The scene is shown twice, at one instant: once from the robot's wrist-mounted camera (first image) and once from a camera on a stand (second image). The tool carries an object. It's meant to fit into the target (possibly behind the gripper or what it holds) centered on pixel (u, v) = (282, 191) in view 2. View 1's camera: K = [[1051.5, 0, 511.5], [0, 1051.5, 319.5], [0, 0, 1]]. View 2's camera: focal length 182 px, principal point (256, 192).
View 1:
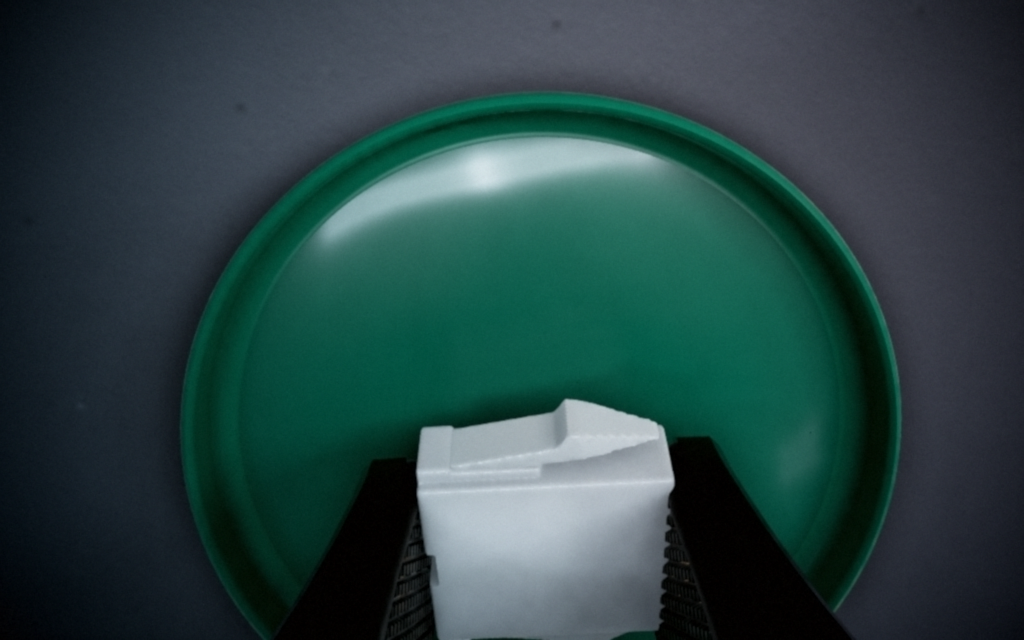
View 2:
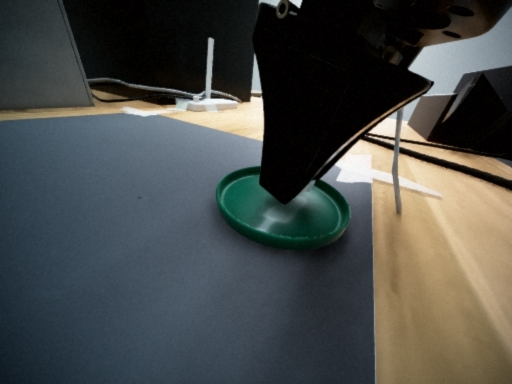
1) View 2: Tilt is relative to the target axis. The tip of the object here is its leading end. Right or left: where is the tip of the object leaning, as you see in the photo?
left

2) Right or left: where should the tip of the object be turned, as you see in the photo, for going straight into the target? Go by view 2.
right

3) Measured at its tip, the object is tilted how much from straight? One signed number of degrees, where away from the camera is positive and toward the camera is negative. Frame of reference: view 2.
+7°

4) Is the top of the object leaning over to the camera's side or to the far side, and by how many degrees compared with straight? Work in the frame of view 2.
To the camera's side, 7 degrees.

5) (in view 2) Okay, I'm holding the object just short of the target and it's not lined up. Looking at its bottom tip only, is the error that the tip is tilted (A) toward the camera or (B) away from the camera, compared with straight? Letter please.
B

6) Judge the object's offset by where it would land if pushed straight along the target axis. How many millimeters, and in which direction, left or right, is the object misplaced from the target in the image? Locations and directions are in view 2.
1.1 mm, right

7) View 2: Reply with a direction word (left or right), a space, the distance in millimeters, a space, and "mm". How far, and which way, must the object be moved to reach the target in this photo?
left 1.1 mm

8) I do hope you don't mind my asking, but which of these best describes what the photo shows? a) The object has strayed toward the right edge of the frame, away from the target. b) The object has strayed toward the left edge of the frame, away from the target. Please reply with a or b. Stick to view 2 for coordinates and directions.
a
